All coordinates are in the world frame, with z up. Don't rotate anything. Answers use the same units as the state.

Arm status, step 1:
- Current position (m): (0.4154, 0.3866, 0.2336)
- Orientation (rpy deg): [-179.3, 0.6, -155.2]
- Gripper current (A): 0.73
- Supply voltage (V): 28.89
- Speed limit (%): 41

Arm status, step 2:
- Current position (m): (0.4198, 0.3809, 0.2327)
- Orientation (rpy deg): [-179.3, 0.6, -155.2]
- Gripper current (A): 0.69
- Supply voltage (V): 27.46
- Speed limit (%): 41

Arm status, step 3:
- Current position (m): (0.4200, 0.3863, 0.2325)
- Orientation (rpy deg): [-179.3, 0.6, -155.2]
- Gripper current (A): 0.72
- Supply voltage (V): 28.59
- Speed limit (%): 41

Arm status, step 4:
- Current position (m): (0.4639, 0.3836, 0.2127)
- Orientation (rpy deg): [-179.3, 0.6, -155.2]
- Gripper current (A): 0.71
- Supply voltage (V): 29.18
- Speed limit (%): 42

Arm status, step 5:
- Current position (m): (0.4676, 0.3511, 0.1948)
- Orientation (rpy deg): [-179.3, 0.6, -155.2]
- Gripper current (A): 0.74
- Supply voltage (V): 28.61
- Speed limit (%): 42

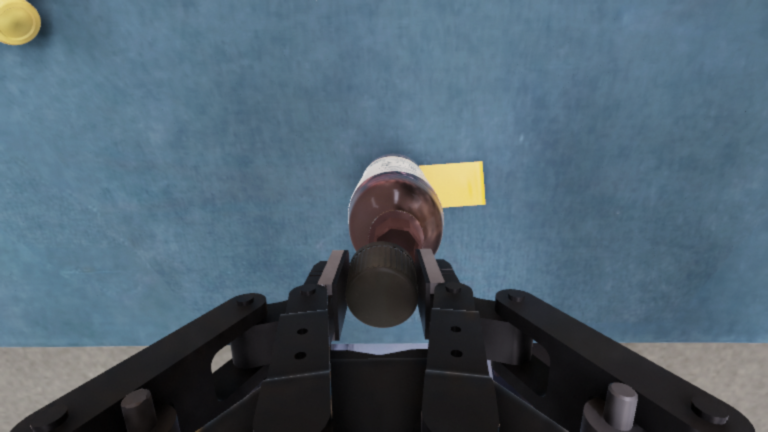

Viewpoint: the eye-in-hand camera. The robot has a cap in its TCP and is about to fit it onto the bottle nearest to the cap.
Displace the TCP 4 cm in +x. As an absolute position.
(0.5076, 0.3511, 0.1948)

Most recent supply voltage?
28.61 V

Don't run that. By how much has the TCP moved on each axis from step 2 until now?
(0.0478, -0.0298, -0.0379)
